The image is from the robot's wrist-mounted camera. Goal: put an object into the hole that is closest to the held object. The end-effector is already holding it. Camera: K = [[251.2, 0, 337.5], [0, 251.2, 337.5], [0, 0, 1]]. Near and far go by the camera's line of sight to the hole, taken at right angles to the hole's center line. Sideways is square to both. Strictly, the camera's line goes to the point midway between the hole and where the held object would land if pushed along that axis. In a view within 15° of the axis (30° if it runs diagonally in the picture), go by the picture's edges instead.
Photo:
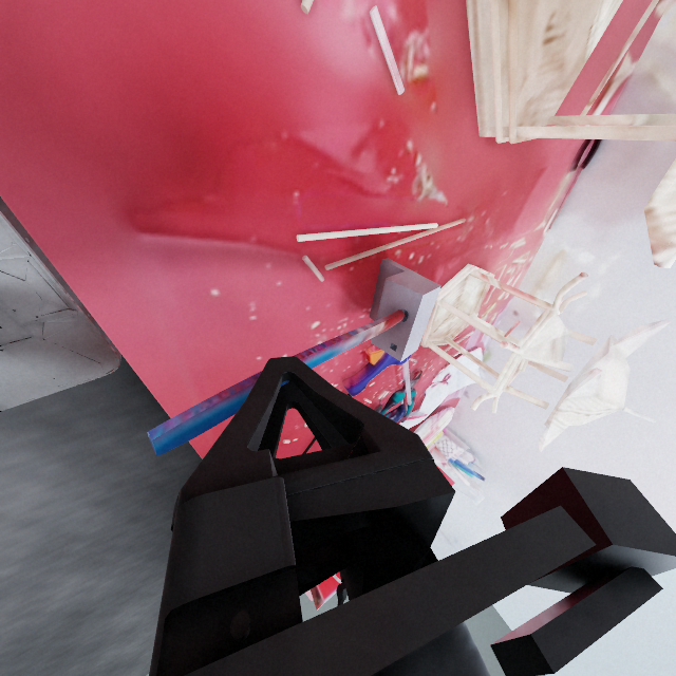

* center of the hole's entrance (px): (403, 315)
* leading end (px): (399, 315)
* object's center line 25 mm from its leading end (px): (384, 323)
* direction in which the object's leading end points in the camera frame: [0.66, -0.32, 0.68]
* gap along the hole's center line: 0.2 mm
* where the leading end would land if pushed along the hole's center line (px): (399, 315)
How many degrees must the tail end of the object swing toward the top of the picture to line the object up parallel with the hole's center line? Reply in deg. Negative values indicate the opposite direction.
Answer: -0.5
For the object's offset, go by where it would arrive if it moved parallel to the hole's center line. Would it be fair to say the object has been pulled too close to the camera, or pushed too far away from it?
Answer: pushed
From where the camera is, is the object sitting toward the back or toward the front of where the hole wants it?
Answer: back
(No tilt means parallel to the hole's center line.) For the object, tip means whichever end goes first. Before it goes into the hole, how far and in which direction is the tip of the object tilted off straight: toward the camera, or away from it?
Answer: 4.7° away from the camera
